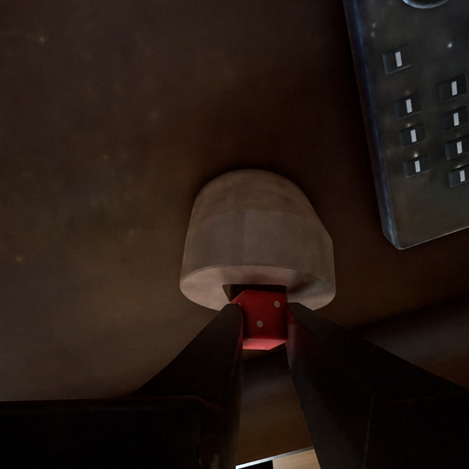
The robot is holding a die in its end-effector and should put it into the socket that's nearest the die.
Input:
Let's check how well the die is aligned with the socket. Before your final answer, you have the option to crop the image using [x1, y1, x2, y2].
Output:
[200, 250, 320, 370]
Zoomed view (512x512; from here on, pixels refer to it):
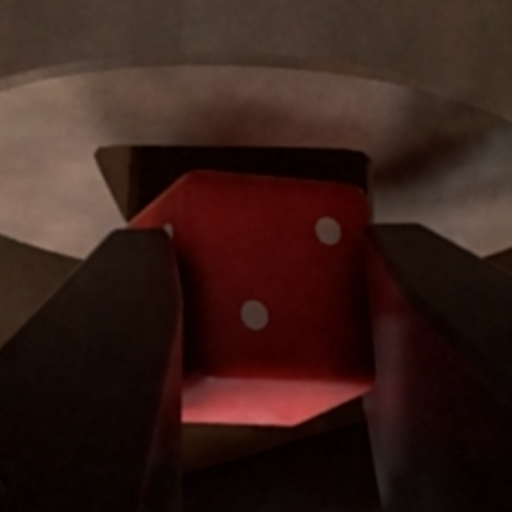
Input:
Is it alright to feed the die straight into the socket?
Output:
Not yet. Tilt the die's back end 6 degrees to the left, pivoting on its leading end. Roll it 29 degrees anticlockwise, as seen from its back end. Then slide it straight in.
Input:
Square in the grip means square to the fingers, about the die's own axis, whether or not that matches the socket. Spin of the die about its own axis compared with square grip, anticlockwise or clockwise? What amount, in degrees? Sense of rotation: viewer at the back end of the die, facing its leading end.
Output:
Clockwise, 20 degrees
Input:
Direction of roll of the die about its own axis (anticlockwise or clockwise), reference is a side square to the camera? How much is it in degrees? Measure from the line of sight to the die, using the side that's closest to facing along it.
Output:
Clockwise, 26 degrees
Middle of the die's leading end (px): (239, 203)
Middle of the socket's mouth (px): (240, 192)
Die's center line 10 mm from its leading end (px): (250, 344)
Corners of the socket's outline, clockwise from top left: (86, 144), (372, 147), (375, 235), (128, 230)
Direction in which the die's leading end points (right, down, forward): [-0.04, -0.87, 0.48]
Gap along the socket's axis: 0.9 mm
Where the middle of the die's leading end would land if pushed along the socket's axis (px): (240, 190)
